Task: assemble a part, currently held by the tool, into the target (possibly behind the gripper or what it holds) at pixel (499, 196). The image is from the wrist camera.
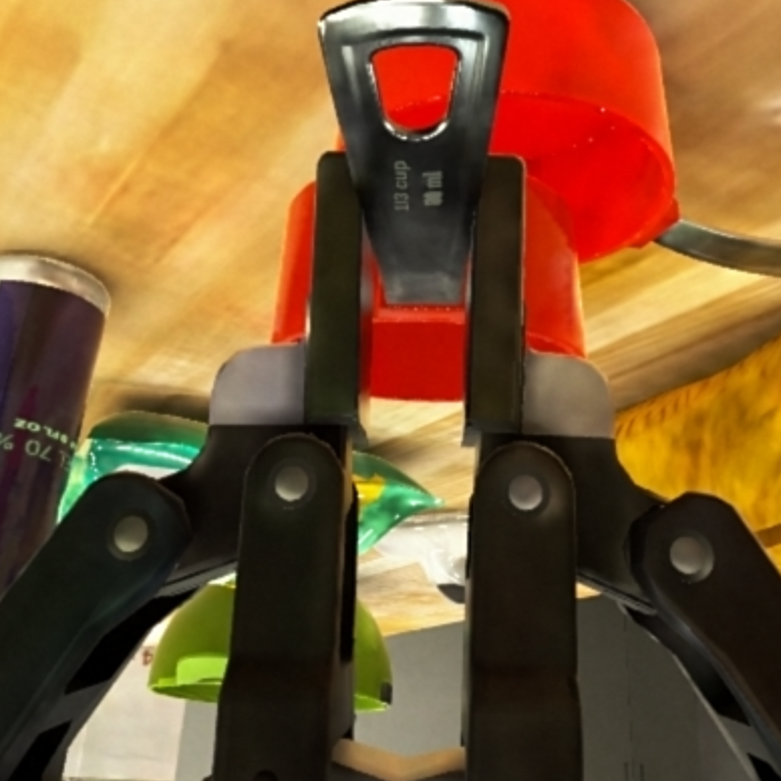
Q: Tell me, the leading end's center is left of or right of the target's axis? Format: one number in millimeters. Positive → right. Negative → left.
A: -14.7
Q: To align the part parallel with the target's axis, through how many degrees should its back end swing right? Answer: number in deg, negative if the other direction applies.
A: -1
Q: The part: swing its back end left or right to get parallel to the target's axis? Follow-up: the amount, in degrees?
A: Left, 1°
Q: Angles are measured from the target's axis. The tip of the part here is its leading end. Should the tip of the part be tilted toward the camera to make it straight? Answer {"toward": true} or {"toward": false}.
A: {"toward": false}
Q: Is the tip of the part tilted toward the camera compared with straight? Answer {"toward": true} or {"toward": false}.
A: {"toward": true}
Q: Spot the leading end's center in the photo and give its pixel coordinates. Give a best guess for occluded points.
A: (429, 217)
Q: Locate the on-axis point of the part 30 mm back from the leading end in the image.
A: (425, 355)
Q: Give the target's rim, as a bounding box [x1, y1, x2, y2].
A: [338, 98, 665, 270]
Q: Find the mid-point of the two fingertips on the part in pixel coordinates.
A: (422, 187)
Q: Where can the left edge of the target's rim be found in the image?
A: (338, 191)
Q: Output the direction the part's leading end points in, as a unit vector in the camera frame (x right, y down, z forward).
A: [0.03, -0.91, 0.41]
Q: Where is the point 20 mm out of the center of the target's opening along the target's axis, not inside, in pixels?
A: (498, 280)
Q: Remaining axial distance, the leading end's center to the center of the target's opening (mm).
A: 5.7 mm
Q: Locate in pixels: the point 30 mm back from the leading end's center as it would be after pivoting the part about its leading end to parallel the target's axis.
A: (422, 349)
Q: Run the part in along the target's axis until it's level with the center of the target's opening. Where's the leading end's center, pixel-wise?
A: (430, 194)
